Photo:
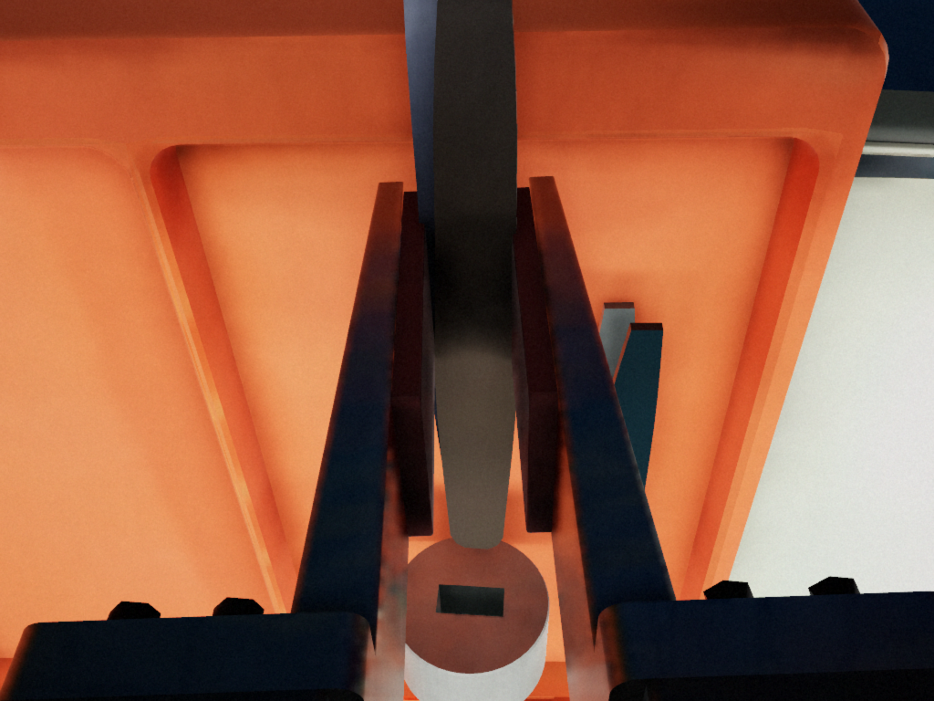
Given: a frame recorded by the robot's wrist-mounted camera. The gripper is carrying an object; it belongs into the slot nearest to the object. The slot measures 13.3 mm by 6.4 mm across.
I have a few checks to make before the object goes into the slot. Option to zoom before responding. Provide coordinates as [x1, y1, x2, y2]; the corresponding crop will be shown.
[330, 420, 570, 660]
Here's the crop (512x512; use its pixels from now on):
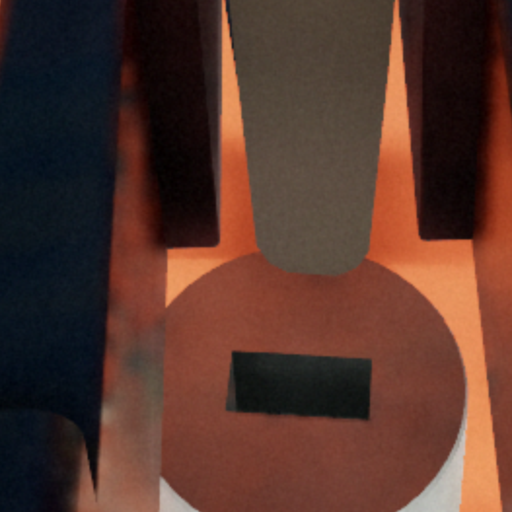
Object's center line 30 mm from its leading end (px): (306, 40)
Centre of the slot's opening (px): (299, 384)
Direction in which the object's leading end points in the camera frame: [0.03, 0.71, 0.71]
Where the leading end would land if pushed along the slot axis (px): (316, 369)
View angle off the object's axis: 33°
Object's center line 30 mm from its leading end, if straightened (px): (309, 31)

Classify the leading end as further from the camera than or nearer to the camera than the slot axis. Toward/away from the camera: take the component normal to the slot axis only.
Further

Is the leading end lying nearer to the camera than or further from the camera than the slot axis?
Further
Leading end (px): (314, 258)

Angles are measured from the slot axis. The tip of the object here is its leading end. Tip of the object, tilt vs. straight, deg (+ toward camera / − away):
-2°

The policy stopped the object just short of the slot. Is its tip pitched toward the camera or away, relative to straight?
Its tip is pitched away from the camera.

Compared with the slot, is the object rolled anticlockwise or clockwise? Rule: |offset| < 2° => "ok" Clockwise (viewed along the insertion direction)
ok
